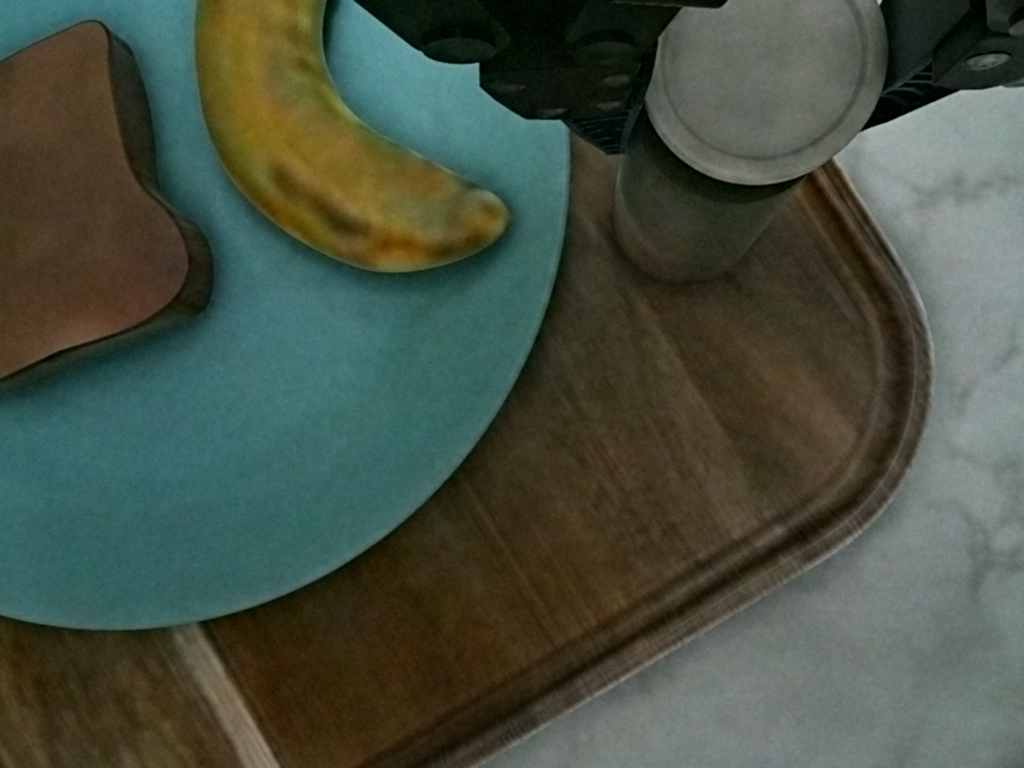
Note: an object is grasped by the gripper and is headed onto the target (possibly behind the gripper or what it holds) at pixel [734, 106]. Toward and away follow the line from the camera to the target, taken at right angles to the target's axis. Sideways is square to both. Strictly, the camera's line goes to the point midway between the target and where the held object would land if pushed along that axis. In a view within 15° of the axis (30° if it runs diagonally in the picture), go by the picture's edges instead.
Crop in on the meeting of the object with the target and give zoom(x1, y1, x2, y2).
zoom(480, 0, 950, 470)
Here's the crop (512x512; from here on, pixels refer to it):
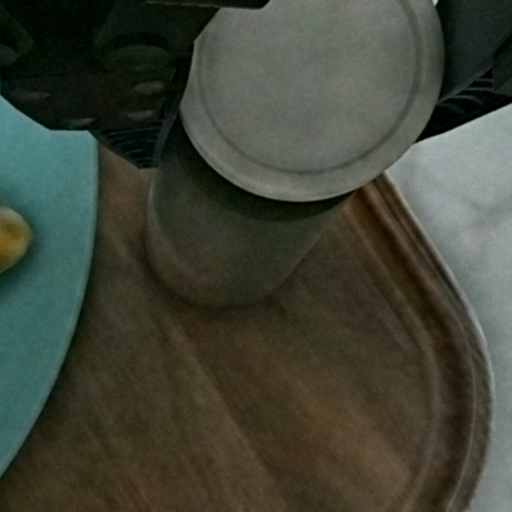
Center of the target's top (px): [277, 115]
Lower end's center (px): [302, 73]
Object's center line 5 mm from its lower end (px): [309, 61]
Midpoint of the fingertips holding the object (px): [265, 132]
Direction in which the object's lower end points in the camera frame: [0.07, -0.02, 1.00]
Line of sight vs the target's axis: 22.4°
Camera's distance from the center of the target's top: 17.7 cm
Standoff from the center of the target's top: 13.2 mm
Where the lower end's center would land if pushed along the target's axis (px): [286, 103]

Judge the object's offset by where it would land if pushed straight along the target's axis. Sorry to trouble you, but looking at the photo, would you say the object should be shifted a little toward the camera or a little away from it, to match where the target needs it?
toward

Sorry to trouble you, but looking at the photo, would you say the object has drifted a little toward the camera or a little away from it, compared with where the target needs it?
away

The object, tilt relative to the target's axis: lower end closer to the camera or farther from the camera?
Farther

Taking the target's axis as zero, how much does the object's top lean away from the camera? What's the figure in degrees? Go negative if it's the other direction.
-2.7

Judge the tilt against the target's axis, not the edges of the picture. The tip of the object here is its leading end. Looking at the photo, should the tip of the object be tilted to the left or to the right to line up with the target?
To the right.

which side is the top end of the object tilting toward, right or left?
right
